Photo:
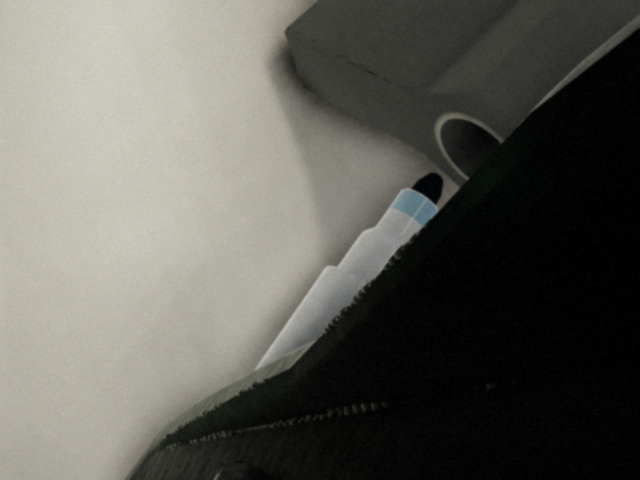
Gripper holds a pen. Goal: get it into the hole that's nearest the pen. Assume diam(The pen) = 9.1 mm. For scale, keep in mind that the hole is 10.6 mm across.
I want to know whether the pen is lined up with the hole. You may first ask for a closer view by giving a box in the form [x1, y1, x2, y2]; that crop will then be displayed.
[310, 50, 580, 320]
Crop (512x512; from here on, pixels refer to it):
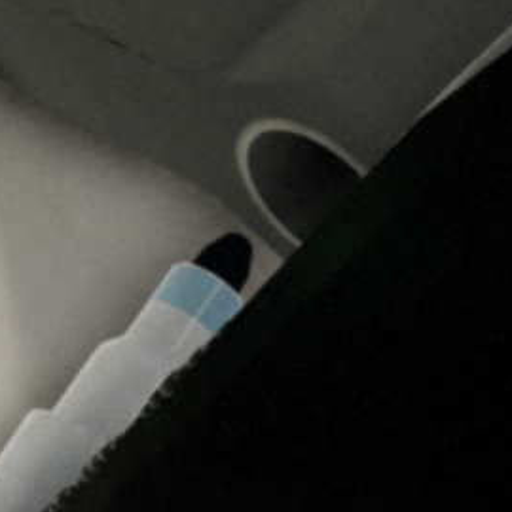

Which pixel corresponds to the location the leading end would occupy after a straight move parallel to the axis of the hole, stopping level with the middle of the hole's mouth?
(279, 200)

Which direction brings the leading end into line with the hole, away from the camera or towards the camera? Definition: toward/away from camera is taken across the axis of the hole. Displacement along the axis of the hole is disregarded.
towards

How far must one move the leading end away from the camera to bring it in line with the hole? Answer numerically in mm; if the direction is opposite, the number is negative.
-3

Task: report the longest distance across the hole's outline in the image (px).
179 px

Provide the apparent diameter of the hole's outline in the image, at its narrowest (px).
89 px

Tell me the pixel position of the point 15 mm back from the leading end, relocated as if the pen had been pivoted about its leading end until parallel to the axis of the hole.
(78, 407)

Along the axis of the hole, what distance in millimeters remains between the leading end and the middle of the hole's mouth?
4 mm

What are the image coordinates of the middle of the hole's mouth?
(317, 200)

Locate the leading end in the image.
(242, 238)

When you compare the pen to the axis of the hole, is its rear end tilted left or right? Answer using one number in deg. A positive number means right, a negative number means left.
9

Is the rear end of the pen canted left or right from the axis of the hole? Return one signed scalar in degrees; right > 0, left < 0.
9

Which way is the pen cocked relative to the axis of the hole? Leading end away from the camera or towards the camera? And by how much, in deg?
towards, 5°

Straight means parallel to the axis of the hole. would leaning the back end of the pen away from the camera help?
no

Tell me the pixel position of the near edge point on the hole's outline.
(351, 166)

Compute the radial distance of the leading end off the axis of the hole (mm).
4 mm
